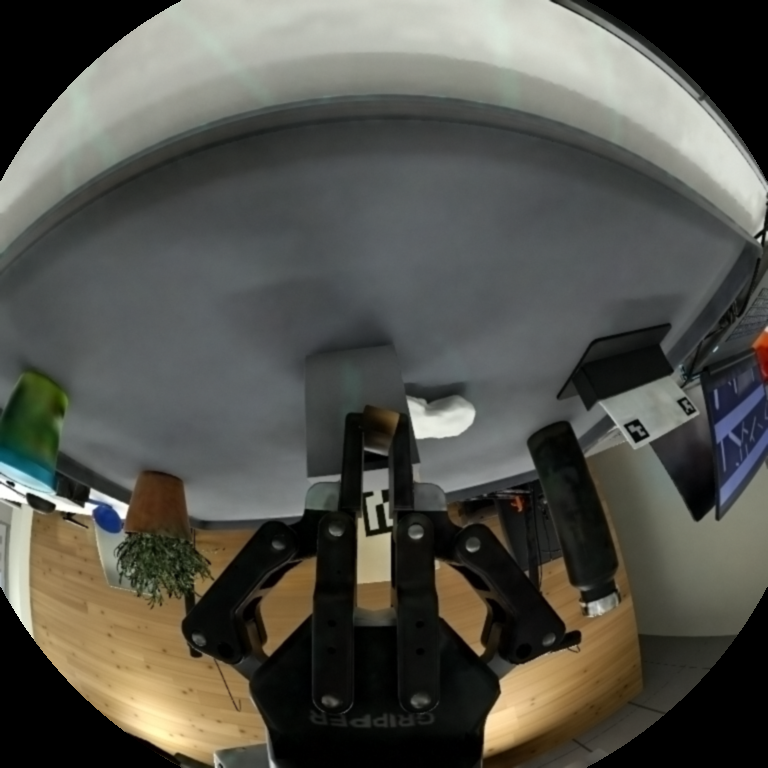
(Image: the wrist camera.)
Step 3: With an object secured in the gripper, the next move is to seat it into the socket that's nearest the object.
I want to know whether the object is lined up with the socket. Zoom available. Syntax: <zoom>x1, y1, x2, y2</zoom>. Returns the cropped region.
<zoom>310, 390, 420, 500</zoom>
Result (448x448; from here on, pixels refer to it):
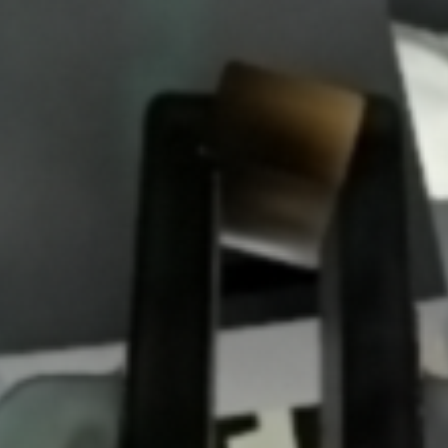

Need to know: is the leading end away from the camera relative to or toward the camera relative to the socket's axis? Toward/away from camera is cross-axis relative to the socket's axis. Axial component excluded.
Away

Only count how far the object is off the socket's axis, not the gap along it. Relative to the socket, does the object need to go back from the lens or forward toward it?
Forward toward the lens, 1.9 mm.

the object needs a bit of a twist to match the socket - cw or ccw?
ccw

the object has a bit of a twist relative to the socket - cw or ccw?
cw

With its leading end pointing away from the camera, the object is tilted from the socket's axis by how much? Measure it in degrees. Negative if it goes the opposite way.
7

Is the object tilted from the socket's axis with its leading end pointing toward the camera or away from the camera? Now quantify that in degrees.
Away, 7 degrees
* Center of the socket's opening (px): (273, 243)
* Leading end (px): (272, 220)
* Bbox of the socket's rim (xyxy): [200, 191, 347, 297]
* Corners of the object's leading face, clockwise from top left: (227, 169), (338, 199), (319, 271), (206, 239)
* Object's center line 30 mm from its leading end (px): (284, 128)
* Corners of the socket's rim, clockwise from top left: (200, 209), (331, 191), (347, 278), (212, 297)
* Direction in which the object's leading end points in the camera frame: [-0.06, 0.46, 0.89]
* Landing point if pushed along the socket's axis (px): (273, 228)
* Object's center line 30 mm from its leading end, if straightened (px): (265, 93)
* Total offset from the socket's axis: 1.9 mm
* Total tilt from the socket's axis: 7 degrees
